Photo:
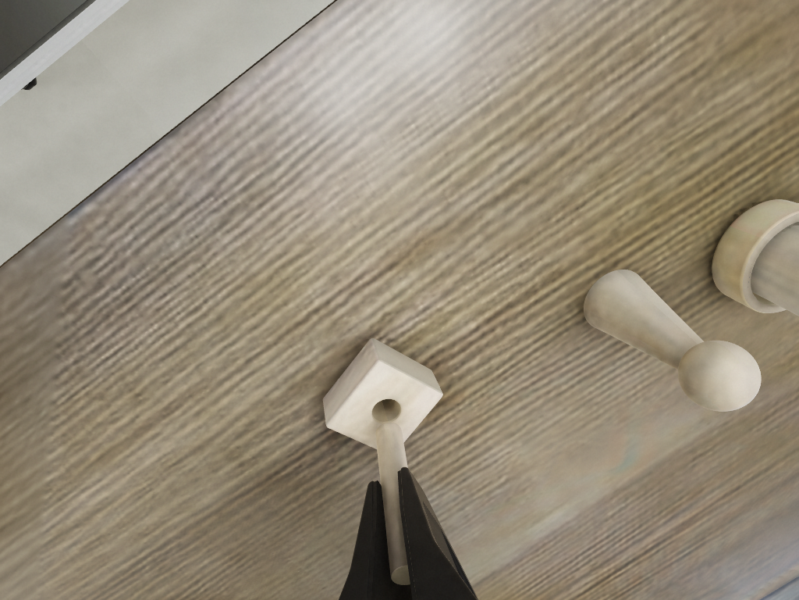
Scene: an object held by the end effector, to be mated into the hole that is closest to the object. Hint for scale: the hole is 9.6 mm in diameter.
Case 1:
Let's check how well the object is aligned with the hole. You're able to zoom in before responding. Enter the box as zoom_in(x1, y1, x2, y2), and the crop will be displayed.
zoom_in(310, 370, 490, 550)
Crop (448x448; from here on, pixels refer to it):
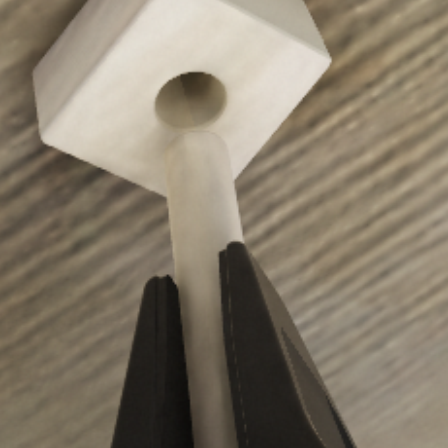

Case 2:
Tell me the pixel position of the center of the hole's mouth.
x=191, y=104

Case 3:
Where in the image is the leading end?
x=195, y=152

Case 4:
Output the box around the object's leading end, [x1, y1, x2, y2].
[162, 128, 227, 175]

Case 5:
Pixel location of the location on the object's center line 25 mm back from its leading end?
x=219, y=310

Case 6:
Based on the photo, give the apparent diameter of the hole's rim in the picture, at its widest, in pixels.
73 px

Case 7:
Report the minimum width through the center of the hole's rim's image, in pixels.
56 px

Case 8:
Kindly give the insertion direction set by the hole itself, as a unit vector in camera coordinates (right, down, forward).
[-0.21, -0.43, 0.88]

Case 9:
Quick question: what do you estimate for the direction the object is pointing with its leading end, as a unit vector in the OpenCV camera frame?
[-0.13, -0.52, 0.84]

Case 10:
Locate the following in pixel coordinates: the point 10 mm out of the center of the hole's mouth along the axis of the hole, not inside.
x=205, y=153

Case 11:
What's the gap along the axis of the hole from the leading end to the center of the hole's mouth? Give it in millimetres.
3.5 mm

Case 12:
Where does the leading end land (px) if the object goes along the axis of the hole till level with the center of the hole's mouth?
x=190, y=135

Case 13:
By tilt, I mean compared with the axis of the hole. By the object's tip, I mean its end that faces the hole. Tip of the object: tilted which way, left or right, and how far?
6° to the right

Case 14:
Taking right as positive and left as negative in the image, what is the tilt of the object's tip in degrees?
6°

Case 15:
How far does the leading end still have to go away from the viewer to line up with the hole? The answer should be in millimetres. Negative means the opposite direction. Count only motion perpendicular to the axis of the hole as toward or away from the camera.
-5.1

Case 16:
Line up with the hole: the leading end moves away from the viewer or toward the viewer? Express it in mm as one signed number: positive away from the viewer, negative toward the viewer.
-5.1

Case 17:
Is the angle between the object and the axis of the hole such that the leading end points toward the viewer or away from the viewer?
toward

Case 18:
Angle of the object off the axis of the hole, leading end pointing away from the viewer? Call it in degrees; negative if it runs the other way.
-5
